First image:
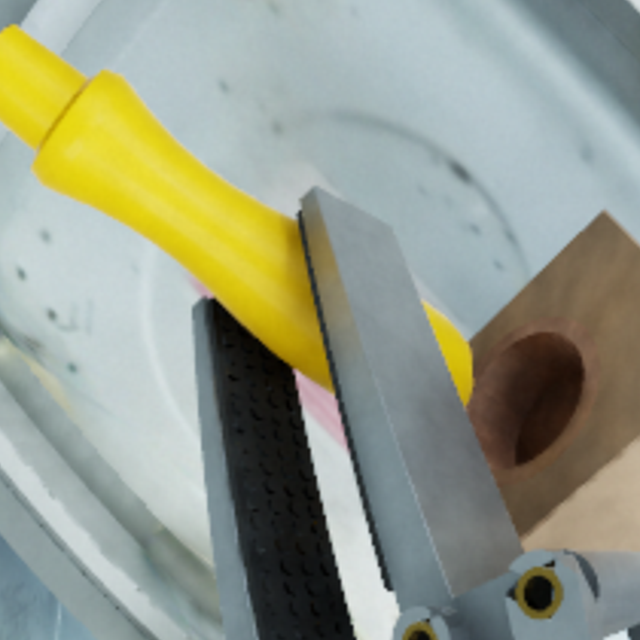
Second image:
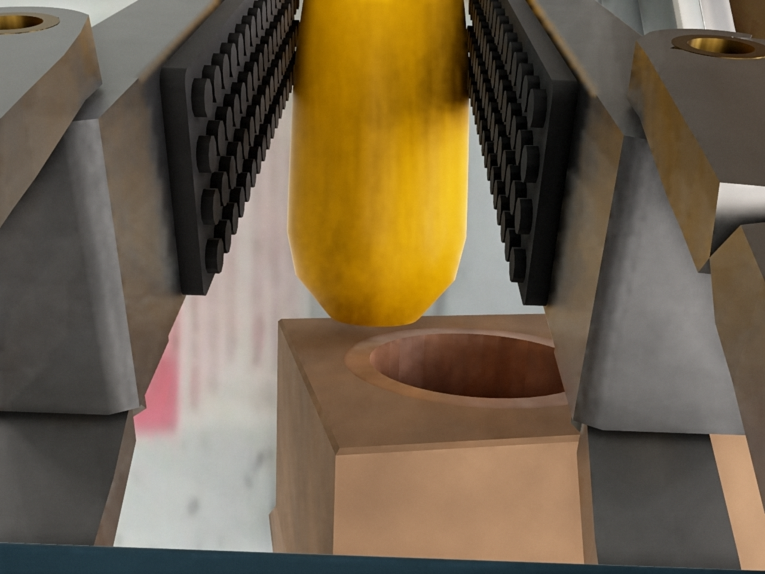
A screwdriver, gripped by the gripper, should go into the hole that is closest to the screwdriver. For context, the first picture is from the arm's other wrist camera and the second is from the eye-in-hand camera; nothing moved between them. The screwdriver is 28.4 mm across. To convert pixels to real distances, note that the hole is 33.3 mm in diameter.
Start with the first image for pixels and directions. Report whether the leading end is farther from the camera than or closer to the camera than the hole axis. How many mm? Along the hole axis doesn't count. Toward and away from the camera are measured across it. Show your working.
The first image: leading end at x=450, y=396, hole at x=521, y=398
The second image: leading end at x=374, y=317, hole at x=478, y=361
Let g be the gap along the axis, d the offset away from the first image's camera, and s the offset downward in the first image
s ≈ 8.6 mm
In the first image it looks 13.5 mm out along the axis: 0.76 g + 0.64 d - 0.02 s = 13.5
In the second image it looks -17.1 mm across the axis (right is positive): -0.65 d - 0.76 s = -17.1
Solving: g = 4.3 mm, d = 16.3 mm
Final answer: 16.3 mm farther
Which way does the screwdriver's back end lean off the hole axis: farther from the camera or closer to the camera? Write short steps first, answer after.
If it were straight, the screwdriver would be seen about 54° from end-on
It's seen about 56° from end-on
Its back end leans 56 - 54 = 2° farther from the camera, so its leading end points closer to the camera
Final answer: farther
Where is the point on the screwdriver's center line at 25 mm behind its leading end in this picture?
x=369, y=342
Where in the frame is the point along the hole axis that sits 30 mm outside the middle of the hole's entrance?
x=424, y=330
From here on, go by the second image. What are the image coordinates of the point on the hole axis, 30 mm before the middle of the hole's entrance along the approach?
x=490, y=164
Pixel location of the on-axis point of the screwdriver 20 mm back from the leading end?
x=377, y=193
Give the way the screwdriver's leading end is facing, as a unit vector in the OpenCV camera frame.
[-0.02, 0.98, 0.17]
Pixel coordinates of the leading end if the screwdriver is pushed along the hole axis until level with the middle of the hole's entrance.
x=373, y=342
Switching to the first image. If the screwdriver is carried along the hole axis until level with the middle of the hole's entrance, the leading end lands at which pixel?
x=462, y=404
